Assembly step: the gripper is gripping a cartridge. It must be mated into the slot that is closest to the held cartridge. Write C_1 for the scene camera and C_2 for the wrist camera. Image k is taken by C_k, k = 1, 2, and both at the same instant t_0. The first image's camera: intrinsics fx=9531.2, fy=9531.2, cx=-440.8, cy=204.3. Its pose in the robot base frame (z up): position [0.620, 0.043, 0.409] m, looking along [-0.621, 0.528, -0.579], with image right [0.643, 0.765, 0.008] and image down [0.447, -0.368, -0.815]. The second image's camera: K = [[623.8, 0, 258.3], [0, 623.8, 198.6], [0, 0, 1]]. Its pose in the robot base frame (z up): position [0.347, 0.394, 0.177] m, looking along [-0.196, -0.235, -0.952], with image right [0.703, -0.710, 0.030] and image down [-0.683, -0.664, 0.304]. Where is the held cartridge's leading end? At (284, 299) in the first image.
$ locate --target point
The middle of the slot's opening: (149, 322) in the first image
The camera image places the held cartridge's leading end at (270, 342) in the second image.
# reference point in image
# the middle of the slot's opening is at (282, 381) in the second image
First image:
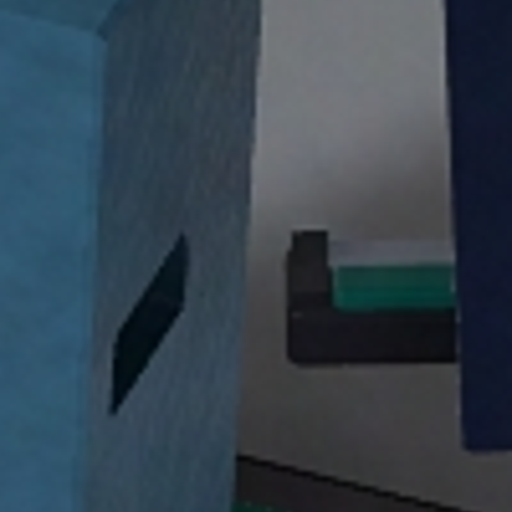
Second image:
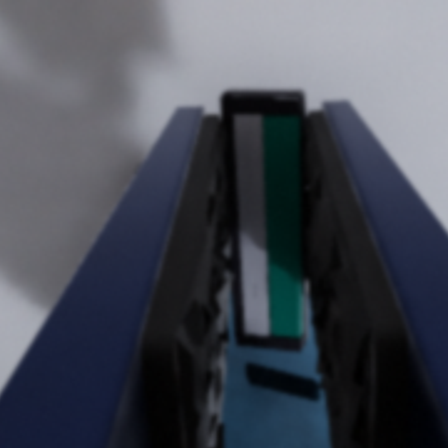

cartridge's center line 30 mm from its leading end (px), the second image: (263, 153)
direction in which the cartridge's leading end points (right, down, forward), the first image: [-1.00, 0.02, 0.08]
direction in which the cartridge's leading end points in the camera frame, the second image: [0.04, 0.93, 0.37]

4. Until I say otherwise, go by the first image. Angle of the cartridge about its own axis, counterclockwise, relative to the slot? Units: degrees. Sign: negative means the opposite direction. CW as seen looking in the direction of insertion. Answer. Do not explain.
-15
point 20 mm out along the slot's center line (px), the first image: (486, 408)
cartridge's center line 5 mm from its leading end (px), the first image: (373, 297)

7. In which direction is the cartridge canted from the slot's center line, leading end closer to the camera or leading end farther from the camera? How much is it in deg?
closer, 14 degrees
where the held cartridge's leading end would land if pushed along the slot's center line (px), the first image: (176, 271)

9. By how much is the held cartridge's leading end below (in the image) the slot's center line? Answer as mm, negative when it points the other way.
-3.1

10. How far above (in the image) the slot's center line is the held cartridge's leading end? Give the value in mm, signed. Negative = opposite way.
3.1

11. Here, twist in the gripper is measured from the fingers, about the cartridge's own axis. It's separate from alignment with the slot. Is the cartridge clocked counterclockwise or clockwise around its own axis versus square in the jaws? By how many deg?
clockwise, 14 degrees

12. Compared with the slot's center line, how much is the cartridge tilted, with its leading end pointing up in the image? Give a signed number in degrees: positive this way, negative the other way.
-15

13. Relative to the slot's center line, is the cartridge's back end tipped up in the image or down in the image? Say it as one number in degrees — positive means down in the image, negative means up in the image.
-15

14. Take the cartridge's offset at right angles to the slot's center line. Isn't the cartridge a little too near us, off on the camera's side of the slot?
No

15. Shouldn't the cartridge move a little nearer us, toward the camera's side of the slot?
Yes
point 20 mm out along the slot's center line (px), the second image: (326, 269)
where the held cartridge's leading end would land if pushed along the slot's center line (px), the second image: (257, 377)
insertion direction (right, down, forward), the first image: [-0.92, -0.24, 0.32]

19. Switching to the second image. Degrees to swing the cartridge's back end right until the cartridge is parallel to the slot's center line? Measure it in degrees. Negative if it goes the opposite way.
19

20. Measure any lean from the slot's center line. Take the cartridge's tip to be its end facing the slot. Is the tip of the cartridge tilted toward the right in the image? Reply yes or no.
yes

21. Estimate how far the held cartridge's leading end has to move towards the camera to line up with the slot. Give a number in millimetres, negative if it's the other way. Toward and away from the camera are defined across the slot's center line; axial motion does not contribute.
-1.8
